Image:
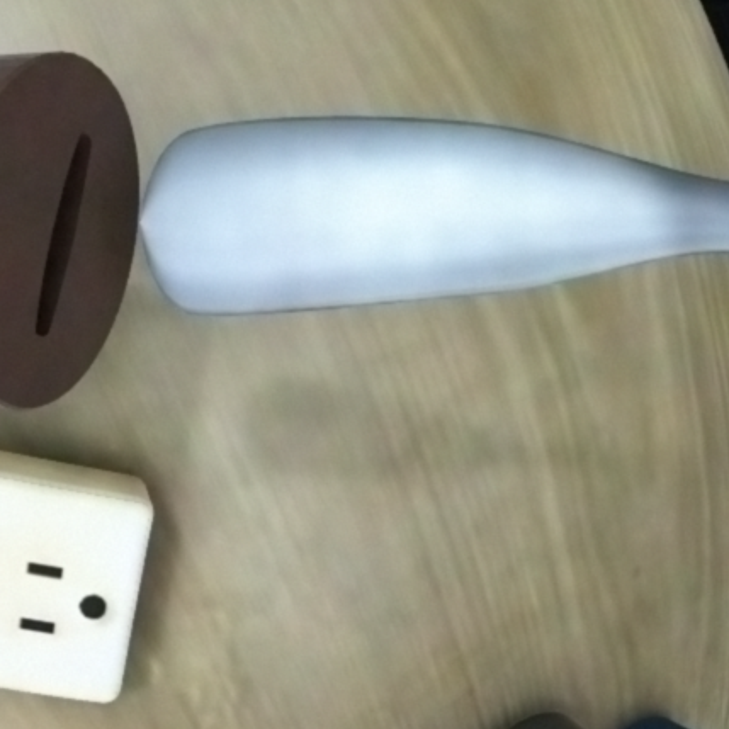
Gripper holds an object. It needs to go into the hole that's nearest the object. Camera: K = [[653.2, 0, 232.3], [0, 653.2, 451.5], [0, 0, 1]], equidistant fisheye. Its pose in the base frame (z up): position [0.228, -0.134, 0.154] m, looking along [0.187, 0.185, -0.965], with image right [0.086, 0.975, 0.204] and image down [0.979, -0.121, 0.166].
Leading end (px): (142, 222)
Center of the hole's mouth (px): (64, 233)
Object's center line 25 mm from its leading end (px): (365, 210)
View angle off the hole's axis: 60 degrees
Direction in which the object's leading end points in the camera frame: [-0.98, -0.01, 0.20]
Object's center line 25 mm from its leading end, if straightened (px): (361, 256)
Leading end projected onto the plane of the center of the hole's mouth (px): (60, 214)
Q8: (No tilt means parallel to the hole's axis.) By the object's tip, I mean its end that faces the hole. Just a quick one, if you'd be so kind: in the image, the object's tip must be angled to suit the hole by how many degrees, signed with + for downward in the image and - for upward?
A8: -12°
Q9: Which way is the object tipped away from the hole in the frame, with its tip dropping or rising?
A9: dropping
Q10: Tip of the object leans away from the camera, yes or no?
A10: No
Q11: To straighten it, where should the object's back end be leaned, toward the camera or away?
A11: It should be leaned toward the camera.
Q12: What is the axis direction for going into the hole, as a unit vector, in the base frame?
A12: [-0.26, -0.86, -0.43]
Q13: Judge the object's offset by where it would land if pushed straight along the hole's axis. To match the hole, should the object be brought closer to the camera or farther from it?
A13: Farther
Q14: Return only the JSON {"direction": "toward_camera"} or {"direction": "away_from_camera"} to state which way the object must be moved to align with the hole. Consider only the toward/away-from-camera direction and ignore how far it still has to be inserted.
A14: {"direction": "away_from_camera"}
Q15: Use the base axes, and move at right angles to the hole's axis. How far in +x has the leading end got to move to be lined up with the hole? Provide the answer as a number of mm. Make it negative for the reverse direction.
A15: 2
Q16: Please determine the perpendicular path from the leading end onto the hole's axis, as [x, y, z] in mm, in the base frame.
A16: [2.1, 0.3, -1.8]
